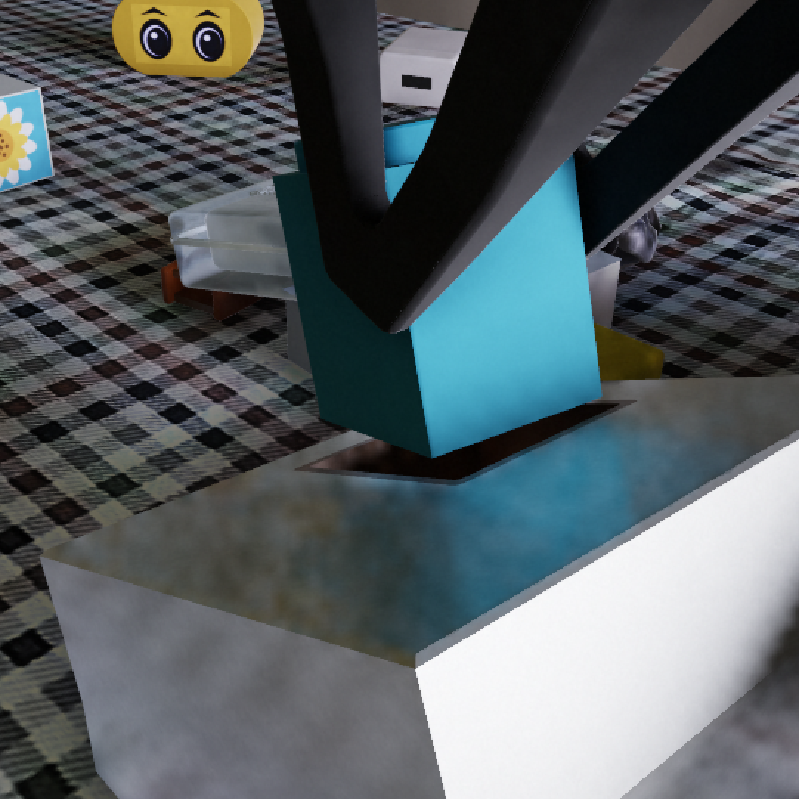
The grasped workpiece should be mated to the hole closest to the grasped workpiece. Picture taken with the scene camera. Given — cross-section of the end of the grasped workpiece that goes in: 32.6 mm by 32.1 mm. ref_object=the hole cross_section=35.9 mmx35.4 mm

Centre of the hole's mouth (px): (461,435)
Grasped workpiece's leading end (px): (457,409)
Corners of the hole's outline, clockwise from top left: (305,467), (464,403), (624,402), (458,480)
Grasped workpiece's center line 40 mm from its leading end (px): (419,145)
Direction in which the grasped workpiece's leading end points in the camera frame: [0.15, 0.95, 0.26]
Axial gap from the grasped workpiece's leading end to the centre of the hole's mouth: 4.2 mm
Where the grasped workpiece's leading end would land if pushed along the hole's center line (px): (463,435)
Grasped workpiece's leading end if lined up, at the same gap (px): (456,409)
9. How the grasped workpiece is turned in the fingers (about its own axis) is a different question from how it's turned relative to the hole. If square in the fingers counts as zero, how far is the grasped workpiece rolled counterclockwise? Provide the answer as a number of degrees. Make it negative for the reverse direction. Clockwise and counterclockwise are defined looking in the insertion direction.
-7
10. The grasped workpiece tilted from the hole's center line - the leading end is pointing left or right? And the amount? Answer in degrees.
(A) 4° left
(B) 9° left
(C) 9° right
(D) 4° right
A
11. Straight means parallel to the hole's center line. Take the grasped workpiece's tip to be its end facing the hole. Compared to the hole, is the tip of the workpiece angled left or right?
Left.
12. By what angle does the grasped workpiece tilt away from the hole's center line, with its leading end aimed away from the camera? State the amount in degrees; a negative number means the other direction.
6
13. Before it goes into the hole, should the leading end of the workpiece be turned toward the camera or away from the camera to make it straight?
toward
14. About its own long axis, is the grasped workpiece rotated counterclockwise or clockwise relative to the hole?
Clockwise
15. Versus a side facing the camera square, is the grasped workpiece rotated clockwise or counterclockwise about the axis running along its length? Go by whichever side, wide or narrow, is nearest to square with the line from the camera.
Counterclockwise
